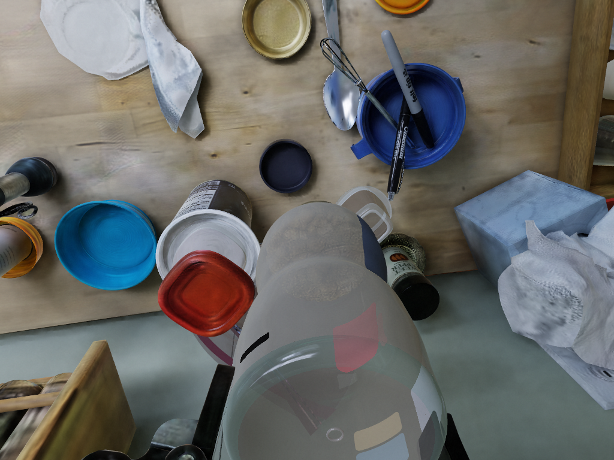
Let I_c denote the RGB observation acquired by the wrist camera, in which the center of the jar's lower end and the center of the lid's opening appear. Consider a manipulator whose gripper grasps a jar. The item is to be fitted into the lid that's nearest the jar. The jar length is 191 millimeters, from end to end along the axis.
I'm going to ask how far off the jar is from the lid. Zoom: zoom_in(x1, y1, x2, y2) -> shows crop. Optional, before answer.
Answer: zoom_in(160, 80, 540, 460)
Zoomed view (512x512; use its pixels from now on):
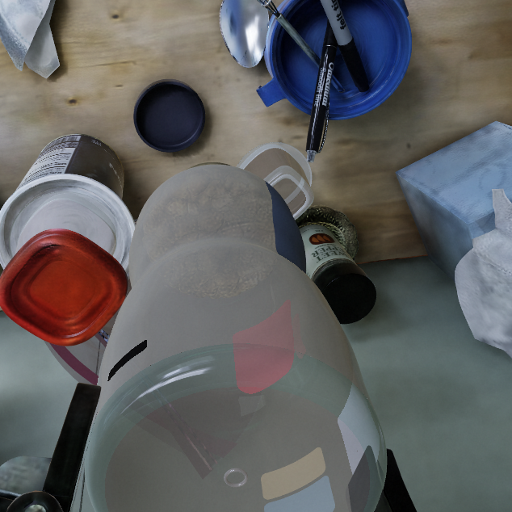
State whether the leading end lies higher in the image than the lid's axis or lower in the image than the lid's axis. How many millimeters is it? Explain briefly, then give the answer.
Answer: Leading end at [211, 208], lid at [169, 117]
Gap along the axis ≈ 194.8 mm
Pushed straight in, it lands at [186, 129]
Its miss has a component of 12.5 px down in the image
Scale that way ≈ 1.09 px/mm
Offset = 12.5 / 1.09 = 11.5 mm
So: Lower, 11.5 mm
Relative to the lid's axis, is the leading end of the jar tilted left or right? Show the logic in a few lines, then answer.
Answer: Leading end at [211, 208]
50 mm back along its center line: [214, 248]
If it were straight, that would be at [223, 245]
The difference has a component of 8.9 px left
At about 2.01 px/mm, that's 8.9 / 2.01 = 4.4 mm
Its rear end leans asin(4.4 / 50) = 5° that way, so its leading end points right
So: Right
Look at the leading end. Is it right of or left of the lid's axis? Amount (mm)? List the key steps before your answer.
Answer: Leading end at [211, 208], lid at [169, 117]
Gap along the axis ≈ 194.8 mm
Pushed straight in, it lands at [186, 129]
Its miss has a component of 16.5 px right
Scale that way ≈ 1.11 px/mm
Offset = 16.5 / 1.11 = 14.9 mm
So: Right, 14.9 mm
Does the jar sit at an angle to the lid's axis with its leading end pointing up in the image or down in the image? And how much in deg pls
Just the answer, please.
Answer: Up, 1°
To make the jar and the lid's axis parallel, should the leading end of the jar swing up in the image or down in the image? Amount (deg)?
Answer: Down, 1°
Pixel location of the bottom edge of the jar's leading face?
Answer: [211, 252]
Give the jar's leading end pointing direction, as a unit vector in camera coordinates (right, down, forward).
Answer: [-0.01, -0.38, 0.93]
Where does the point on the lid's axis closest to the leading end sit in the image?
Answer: [186, 191]
